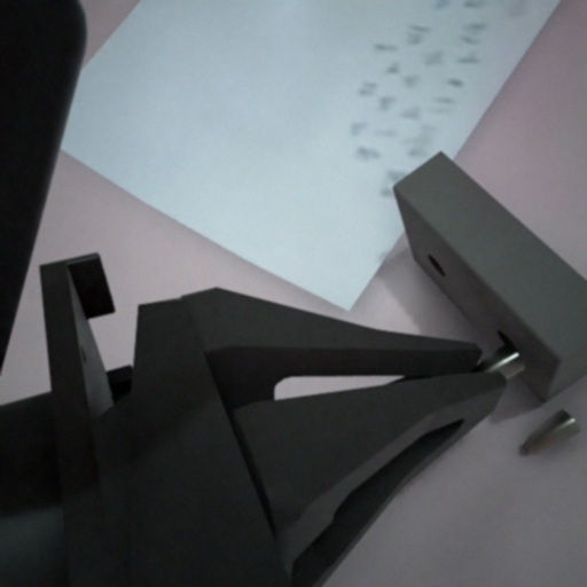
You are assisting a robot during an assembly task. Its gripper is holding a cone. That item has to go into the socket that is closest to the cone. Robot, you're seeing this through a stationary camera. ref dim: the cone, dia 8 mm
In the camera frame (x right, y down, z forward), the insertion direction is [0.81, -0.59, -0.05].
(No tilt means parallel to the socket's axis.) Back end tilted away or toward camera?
toward

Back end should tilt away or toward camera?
away

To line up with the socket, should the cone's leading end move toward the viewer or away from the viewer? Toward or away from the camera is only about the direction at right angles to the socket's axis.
away

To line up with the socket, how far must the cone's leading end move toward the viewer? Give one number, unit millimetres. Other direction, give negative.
-6

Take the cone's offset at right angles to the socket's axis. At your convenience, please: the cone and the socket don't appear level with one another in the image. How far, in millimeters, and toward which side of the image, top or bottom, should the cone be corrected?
Toward the top, 4 mm

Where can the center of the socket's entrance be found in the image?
(507, 342)

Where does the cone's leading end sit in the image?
(515, 355)

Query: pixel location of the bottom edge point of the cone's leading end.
(524, 368)

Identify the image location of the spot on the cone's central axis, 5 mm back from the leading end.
(499, 365)

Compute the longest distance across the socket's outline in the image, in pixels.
33 px

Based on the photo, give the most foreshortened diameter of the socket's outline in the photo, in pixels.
7 px

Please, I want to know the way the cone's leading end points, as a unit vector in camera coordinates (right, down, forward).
[0.85, -0.53, 0.00]

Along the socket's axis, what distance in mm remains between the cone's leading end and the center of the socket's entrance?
2 mm

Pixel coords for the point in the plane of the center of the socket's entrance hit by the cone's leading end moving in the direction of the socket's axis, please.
(521, 351)
